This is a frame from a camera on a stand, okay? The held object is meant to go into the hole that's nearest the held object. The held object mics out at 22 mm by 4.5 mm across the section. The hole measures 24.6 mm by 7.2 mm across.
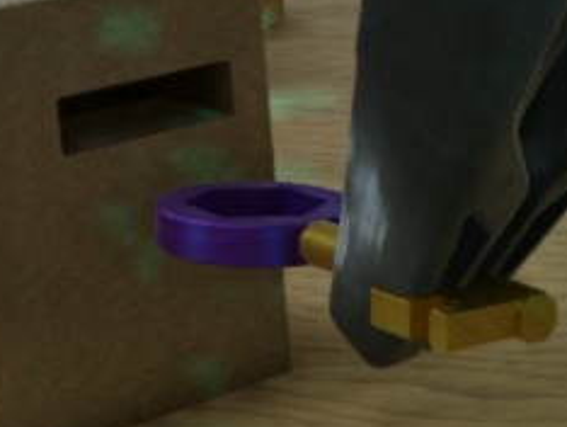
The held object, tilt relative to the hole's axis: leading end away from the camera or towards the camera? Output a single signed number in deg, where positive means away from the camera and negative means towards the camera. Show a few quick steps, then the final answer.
If it were straight, the held object would be seen about 35° from end-on
It's seen about 35° from end-on
Its rear end leans 35 - 35 = 0°
Final answer: 0
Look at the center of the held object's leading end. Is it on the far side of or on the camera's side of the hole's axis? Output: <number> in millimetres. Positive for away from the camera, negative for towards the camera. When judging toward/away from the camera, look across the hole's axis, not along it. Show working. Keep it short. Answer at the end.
Leading end at (200, 203), hole at (148, 106)
Gap along the axis ≈ 12.6 mm
Pushed straight in, it lands at (144, 182)
Its miss has a component of 20.1 px away from the camera
Scale that way ≈ 6.9 px/mm
Offset = 20.1 / 6.9 = 2.9 mm
Final answer: 2.9
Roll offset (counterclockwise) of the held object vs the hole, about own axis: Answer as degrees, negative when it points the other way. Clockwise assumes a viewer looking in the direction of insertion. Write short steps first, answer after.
Across its leading end, its midline runs from (200, 183) to (200, 222)
Matched to the hole, that would run from (198, 184) to (202, 221)
So it's rolled about 7° clockwise
Final answer: -7
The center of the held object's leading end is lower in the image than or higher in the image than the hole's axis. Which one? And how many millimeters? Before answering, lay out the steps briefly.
Leading end at (200, 203), hole at (148, 106)
Gap along the axis ≈ 12.6 mm
Pushed straight in, it lands at (144, 182)
Its miss has a component of 72.6 px down in the image
Scale that way ≈ 8.23 px/mm
Offset = 72.6 / 8.23 = 8.8 mm
Final answer: 8.8 mm lower
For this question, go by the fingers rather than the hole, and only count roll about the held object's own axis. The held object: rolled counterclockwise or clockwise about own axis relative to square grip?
Clockwise
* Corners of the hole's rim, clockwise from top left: (56, 98), (229, 59), (234, 114), (62, 157)
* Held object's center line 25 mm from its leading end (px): (335, 249)
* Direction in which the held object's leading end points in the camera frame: [-0.53, -0.09, 0.85]
